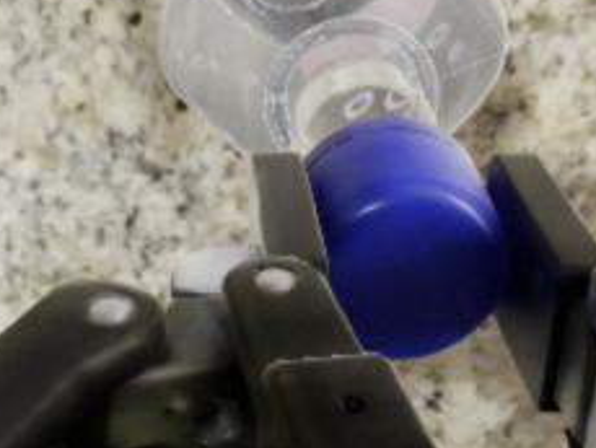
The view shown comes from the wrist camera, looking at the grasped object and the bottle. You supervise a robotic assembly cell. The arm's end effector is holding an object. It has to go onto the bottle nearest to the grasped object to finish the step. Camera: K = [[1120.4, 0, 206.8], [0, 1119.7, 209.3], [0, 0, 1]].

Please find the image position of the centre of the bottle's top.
[365, 146]
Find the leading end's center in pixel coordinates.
[382, 205]
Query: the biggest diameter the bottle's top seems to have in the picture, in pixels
150
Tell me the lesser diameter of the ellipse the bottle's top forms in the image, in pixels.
133
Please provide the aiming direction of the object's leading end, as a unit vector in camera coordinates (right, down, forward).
[-0.01, -0.49, 0.87]
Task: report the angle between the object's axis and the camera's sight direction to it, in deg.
31
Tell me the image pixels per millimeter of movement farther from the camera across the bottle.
5.3
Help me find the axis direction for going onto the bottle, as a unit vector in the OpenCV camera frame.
[0.00, -0.45, 0.89]
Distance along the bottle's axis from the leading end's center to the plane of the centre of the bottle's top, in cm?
1.9 cm
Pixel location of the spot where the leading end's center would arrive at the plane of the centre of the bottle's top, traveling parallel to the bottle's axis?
[366, 155]
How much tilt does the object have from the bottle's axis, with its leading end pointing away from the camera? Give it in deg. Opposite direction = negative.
-3
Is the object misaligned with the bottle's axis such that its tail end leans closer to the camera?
No
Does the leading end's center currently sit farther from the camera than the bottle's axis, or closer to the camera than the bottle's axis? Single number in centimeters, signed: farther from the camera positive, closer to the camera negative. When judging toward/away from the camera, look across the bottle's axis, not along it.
0.2
